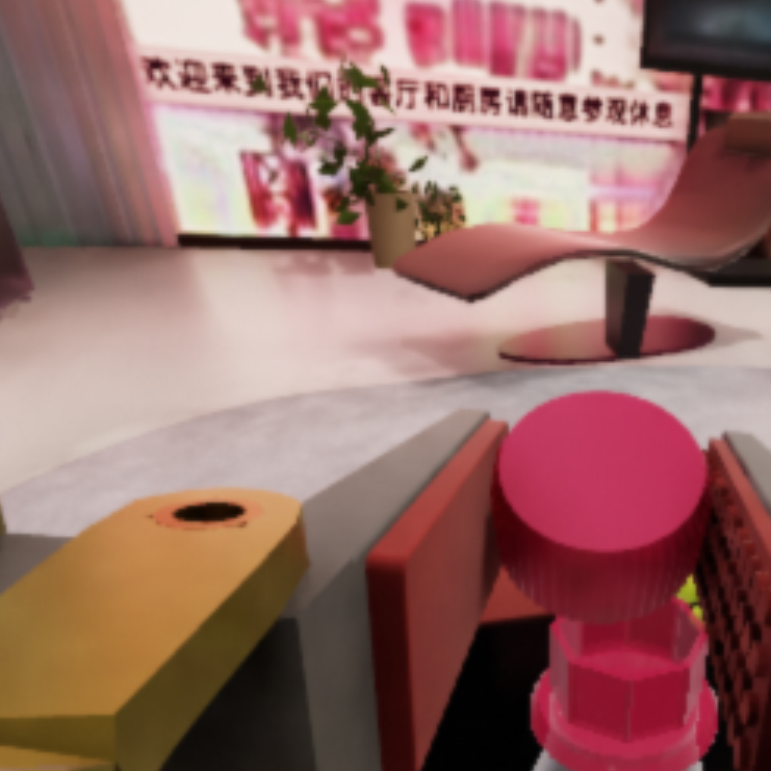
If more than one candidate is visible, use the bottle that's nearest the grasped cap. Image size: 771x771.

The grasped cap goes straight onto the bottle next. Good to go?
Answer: No. Tilt the grasped cap's back end 26.0 degrees away from the camera, pivoting on its bottom. Move the grasped cap 5 mm right and 5 mm toward the camera. Then guide it straight on.
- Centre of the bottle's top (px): (630, 628)
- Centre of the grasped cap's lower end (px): (599, 535)
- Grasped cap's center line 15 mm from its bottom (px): (602, 470)
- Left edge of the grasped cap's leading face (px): (498, 528)
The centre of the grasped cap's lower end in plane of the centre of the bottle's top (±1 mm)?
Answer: No
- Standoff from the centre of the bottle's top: 14 mm
